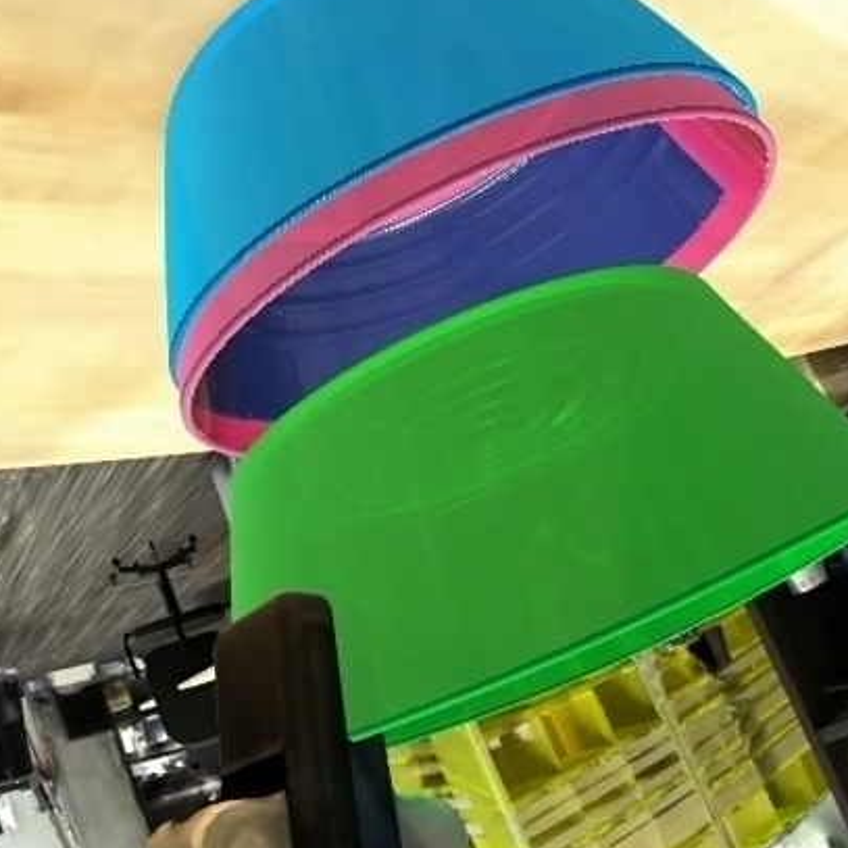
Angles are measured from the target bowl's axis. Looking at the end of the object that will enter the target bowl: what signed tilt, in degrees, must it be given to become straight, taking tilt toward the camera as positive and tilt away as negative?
5°
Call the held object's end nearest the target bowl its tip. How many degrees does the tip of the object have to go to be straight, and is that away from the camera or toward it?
5°, toward the camera
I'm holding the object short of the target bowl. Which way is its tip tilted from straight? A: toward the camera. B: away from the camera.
B
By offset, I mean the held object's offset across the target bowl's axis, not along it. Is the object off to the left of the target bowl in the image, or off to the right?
It's off to the left.
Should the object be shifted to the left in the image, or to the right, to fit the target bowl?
It should be shifted to the right.
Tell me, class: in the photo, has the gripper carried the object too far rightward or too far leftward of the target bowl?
It has carried it too far leftward.
